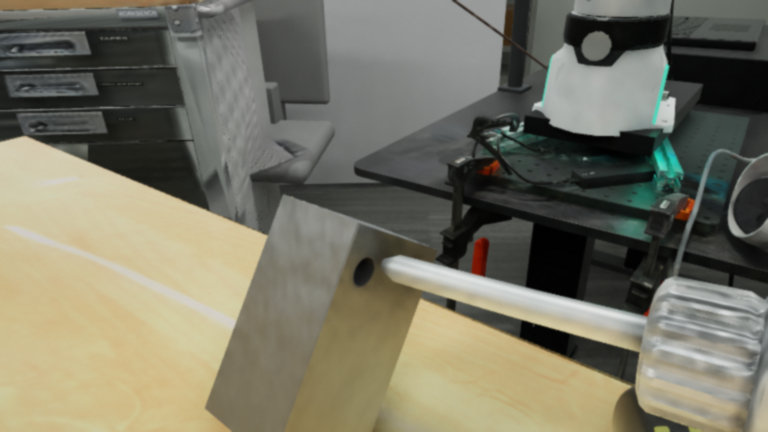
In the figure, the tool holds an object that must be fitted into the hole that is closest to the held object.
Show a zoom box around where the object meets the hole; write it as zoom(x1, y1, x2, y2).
zoom(310, 190, 500, 380)
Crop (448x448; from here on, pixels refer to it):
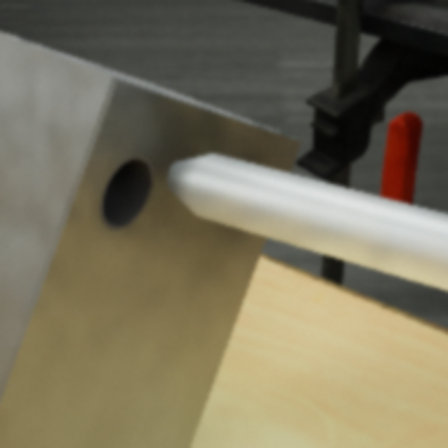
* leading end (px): (175, 175)
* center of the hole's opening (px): (127, 192)
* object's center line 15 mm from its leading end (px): (302, 211)
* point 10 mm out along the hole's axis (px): (205, 228)
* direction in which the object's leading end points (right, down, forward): [-0.80, -0.17, 0.58]
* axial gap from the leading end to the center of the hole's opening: 3.2 mm
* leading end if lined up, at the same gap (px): (151, 203)
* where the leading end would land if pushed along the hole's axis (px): (151, 165)
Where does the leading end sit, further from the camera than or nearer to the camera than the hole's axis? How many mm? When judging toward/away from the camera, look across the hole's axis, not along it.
2.0 mm further
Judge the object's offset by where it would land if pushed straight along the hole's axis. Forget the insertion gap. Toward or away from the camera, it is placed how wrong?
Too far away from the camera
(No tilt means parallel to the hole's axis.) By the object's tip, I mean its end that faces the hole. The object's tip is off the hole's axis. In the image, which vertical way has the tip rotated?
Down
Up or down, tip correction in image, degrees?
Up 6°
